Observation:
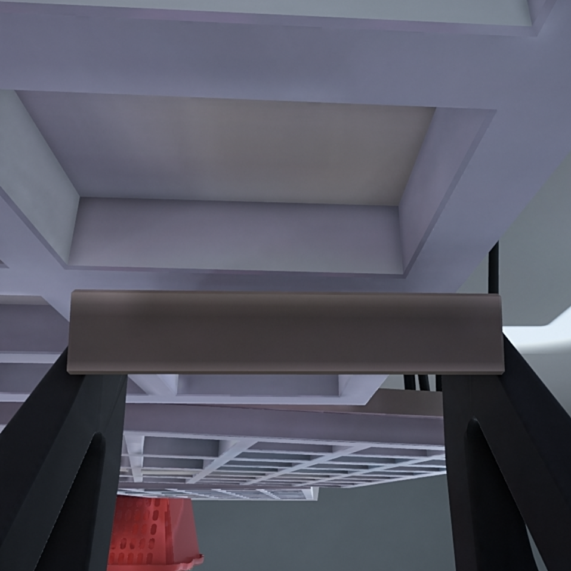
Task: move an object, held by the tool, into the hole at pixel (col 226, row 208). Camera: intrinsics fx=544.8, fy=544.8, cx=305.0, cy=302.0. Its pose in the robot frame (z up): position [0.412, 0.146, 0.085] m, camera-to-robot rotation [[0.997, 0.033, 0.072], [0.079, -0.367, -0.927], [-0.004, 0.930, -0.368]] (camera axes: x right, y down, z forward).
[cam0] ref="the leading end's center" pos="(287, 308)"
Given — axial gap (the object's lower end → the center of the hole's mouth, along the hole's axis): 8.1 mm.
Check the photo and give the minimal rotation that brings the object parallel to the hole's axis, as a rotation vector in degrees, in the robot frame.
[-14, -1, 0]
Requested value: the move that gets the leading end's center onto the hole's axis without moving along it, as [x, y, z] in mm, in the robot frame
[-8.9, 15.6, 0.0]
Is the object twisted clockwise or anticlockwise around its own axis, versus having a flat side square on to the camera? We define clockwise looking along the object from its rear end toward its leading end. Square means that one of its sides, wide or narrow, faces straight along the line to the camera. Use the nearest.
clockwise
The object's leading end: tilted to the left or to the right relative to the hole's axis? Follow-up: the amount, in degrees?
left, 2°
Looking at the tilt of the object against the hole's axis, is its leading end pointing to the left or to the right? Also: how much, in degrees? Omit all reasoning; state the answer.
left, 2°
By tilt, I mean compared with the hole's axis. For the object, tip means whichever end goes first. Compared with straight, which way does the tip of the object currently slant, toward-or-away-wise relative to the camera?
Toward the camera
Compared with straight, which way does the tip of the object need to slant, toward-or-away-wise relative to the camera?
Away from the camera
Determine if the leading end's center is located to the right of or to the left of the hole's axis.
right
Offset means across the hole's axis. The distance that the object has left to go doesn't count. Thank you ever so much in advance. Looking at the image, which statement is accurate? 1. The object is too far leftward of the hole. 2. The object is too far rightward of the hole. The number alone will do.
2
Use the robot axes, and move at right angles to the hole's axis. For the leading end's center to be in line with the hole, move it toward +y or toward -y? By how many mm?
+y, 15.6 mm
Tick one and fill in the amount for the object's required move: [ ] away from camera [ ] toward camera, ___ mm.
Toward camera, 15.5 mm
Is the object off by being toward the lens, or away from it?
Away from the lens, 15.5 mm.
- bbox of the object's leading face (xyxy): [69, 288, 502, 321]
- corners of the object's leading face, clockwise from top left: (69, 288), (502, 293), (420, 321), (143, 319)
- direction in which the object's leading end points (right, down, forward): [0.00, -0.99, 0.13]
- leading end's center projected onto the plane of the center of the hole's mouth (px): (287, 261)
